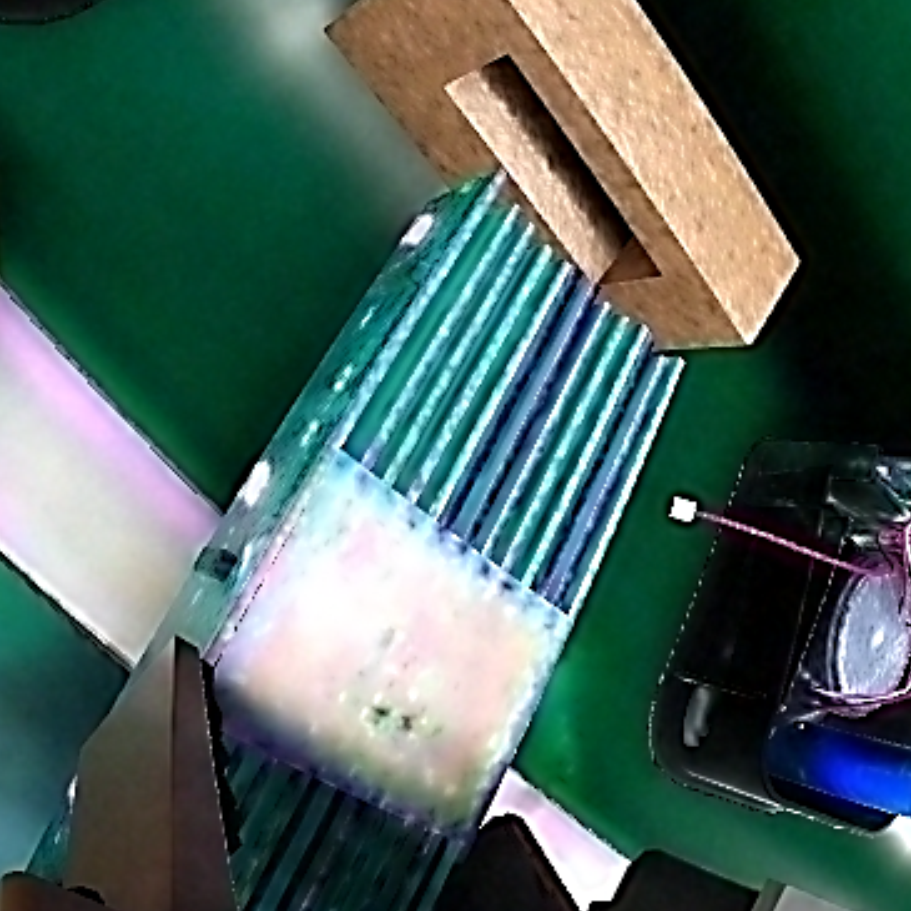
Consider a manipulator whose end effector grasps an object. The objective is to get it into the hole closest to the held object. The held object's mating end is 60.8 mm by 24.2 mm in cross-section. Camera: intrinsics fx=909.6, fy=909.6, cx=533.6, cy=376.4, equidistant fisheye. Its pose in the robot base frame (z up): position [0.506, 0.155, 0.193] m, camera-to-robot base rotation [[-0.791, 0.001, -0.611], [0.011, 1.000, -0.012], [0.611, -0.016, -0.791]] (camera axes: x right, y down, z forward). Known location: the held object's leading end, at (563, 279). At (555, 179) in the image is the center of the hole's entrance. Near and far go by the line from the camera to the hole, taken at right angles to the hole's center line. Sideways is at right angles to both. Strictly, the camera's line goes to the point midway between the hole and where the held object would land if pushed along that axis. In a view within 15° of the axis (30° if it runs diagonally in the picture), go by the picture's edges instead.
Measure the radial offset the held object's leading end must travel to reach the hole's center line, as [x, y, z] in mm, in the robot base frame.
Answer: [9.0, -8.8, -9.9]
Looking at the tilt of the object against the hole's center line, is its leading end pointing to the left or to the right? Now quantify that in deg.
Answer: Left, 9 deg
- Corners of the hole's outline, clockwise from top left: (443, 86), (507, 53), (666, 275), (594, 286)
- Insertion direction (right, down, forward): [0.55, -0.71, 0.44]
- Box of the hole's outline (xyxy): [443, 53, 666, 286]
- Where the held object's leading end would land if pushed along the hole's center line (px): (615, 215)
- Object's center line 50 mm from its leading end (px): (457, 481)
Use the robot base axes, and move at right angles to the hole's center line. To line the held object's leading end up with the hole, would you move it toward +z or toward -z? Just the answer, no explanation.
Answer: -z
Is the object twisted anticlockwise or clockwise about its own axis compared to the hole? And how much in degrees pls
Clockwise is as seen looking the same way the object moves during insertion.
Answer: Anticlockwise, 1 deg
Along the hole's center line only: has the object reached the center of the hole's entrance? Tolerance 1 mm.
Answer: No
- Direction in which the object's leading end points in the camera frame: [0.41, -0.79, 0.45]
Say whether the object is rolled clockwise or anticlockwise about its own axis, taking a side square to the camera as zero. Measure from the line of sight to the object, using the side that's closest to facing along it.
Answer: Clockwise
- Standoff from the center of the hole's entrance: 22 mm
